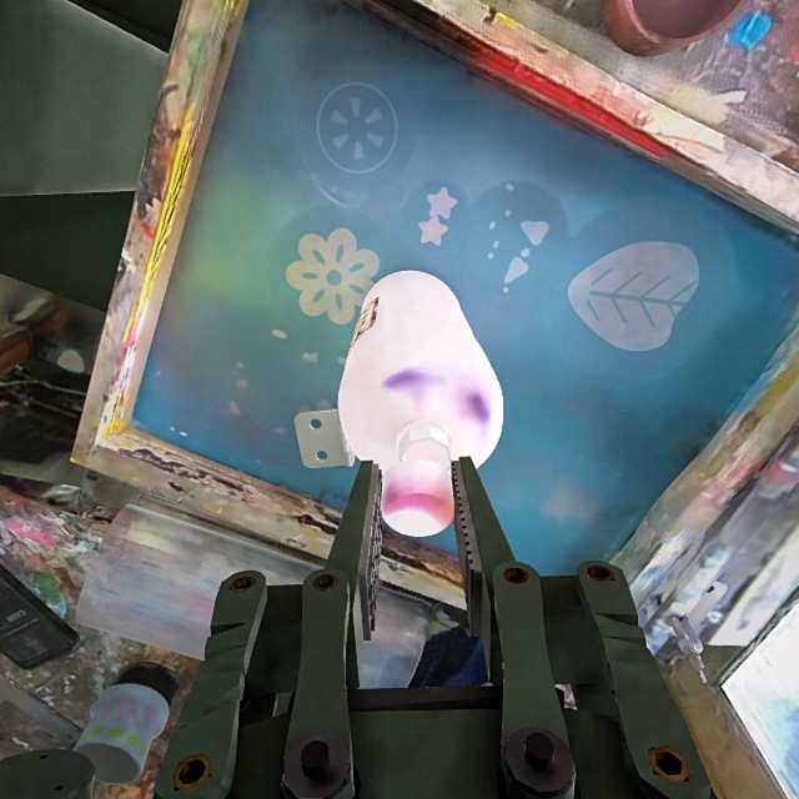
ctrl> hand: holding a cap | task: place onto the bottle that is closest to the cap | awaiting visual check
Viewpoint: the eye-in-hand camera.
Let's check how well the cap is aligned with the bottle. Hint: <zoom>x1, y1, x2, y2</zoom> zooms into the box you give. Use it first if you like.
<zoom>370, 420, 510, 560</zoom>
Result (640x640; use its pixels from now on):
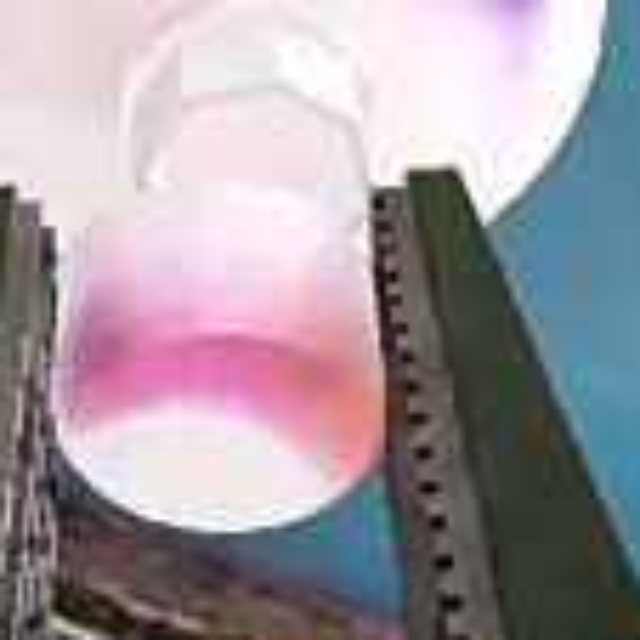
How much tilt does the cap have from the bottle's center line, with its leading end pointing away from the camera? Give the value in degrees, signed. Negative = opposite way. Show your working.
Leading end at (214, 294)
10 mm back along its center line: (218, 382)
If it were straight, that would be at (217, 359)
The difference has a component of 24.3 px away from the camera
At about 10.31 px/mm, that's 24.3 / 10.31 = 2.4 mm
Its back end leans asin(2.4 / 10) = 14° that way, so its leading end points toward the camera
Final answer: -14
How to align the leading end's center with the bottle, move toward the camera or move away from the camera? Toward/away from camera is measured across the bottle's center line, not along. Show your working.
Leading end at (214, 294), bottle at (254, 189)
Gap along the axis ≈ 12.3 mm
Pushed straight on, it lands at (211, 220)
Its miss has a component of 29.3 px away from the camera
Scale that way ≈ 9.68 px/mm
Offset = 29.3 / 9.68 = 3.0 mm
Final answer: toward
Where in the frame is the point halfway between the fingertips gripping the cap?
(216, 316)
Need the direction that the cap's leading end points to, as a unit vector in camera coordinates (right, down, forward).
[0.00, -0.59, 0.80]
